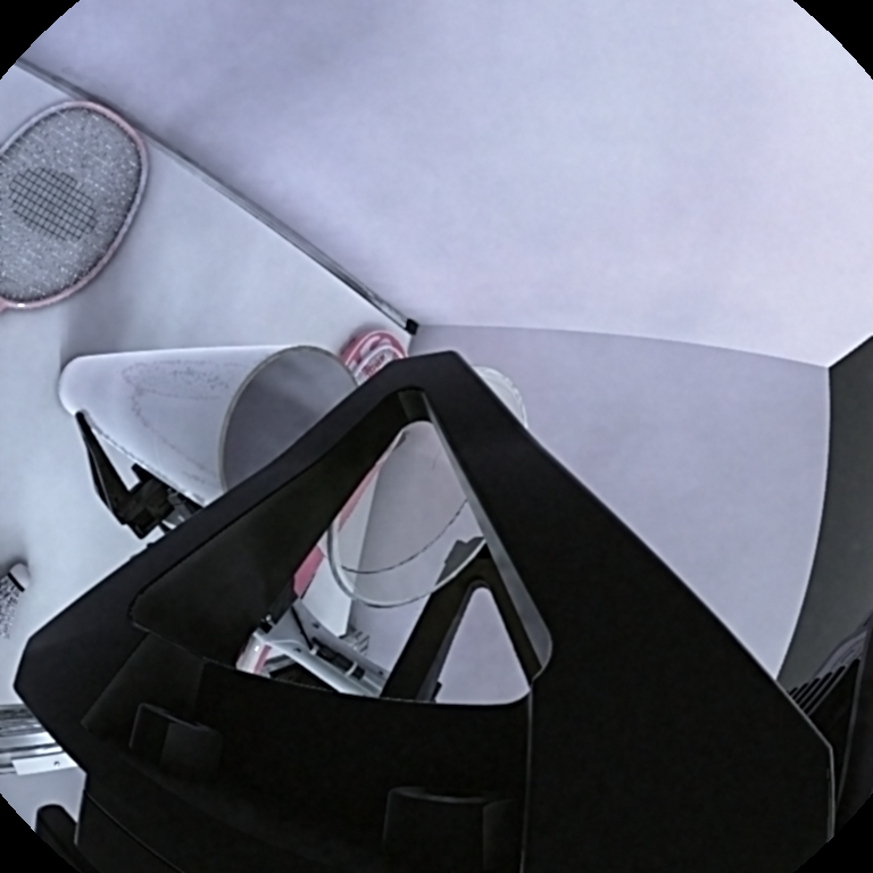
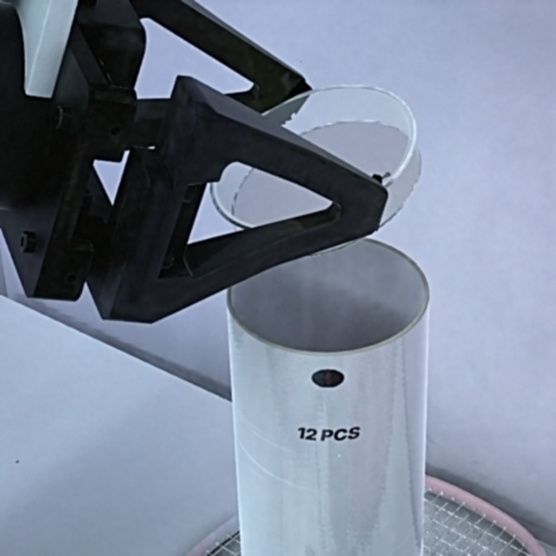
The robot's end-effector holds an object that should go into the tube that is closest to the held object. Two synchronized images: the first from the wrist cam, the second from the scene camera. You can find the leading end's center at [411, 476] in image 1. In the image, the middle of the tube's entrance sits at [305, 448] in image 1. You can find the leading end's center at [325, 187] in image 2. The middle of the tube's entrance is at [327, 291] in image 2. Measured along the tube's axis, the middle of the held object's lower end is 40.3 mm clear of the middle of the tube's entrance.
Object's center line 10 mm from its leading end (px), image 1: [438, 493]
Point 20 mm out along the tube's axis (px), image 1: [352, 459]
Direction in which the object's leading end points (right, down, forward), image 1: [-0.69, -0.36, 0.62]
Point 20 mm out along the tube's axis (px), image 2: [326, 239]
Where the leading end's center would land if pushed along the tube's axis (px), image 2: [327, 292]
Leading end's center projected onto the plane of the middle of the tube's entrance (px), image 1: [306, 450]
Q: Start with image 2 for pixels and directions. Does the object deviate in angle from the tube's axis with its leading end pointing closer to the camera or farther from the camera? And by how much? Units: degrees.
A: Farther, 6.3 degrees
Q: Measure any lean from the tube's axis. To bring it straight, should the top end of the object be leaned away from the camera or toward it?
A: Lean it 6.3 degrees away from the camera.
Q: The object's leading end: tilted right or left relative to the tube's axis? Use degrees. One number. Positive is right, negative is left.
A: 17.9
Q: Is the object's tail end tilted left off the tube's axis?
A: Yes
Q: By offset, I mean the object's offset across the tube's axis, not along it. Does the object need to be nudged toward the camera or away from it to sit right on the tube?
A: Away from it
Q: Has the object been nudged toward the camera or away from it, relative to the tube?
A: Toward it
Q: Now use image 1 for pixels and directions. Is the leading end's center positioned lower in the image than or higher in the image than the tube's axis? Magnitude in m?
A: Lower, 0.0007 m
